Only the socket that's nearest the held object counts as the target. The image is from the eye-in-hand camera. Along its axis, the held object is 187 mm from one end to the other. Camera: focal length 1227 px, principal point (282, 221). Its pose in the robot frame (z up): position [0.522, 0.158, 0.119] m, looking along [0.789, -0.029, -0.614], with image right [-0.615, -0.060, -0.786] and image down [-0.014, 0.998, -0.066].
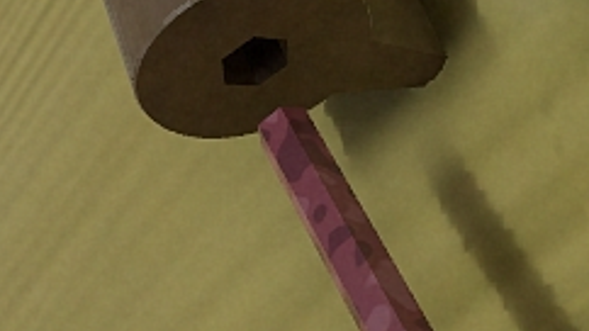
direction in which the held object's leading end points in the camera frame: [-0.37, -0.71, 0.59]

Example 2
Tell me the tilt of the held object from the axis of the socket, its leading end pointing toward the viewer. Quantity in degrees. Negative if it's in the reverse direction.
-7
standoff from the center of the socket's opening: 8.8 mm

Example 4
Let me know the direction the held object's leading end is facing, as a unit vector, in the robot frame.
[0.71, -0.71, -0.03]
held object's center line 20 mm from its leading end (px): (348, 245)
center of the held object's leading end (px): (283, 126)
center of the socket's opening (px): (255, 62)

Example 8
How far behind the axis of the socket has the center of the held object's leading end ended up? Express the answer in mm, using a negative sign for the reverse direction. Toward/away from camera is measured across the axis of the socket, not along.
2.4

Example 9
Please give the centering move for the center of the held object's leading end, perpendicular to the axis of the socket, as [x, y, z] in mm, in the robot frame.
[-1.2, -0.9, 1.9]

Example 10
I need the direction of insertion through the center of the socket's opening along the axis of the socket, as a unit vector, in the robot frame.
[0.59, -0.81, 0.00]
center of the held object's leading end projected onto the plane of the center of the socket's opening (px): (261, 72)

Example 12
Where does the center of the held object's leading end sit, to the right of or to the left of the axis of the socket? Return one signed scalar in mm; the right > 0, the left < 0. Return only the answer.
0.2
